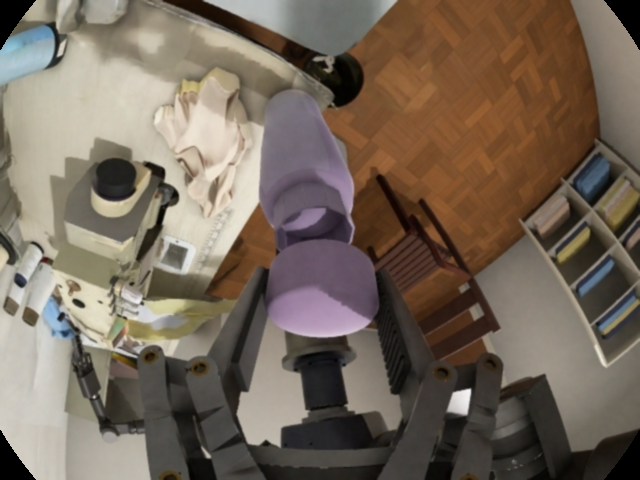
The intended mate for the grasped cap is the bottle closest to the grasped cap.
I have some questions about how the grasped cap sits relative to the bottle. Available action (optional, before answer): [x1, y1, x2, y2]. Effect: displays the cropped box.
[250, 150, 440, 340]
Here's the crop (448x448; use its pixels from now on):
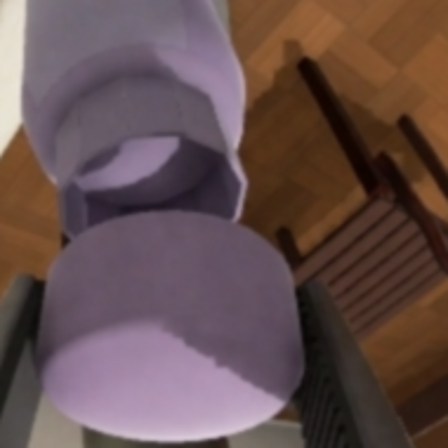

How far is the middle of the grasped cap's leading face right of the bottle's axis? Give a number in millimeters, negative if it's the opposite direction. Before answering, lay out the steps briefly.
Leading end at [169, 291], bottle at [153, 206]
Gap along the axis ≈ 27.0 mm
Pushed straight on, it lands at [153, 207]
Its miss has a component of 0.2 px right
Scale that way ≈ 3.89 px/mm
Offset = 0.2 / 3.89 = 0.1 mm
=> 0.1

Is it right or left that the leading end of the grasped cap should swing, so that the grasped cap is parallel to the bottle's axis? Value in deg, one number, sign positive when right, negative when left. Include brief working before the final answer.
Leading end at [169, 291]
20 mm back along its center line: [169, 368]
If it were straight, that would be at [184, 367]
The difference has a component of 15.0 px left
At about 4.78 px/mm, that's 15.0 / 4.78 = 3.1 mm
Its back end leans asin(3.1 / 20) = 9° that way, so its leading end points right
=> -9
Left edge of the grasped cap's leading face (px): [52, 297]
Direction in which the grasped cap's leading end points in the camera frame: [0.01, -0.73, 0.68]
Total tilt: 9 deg
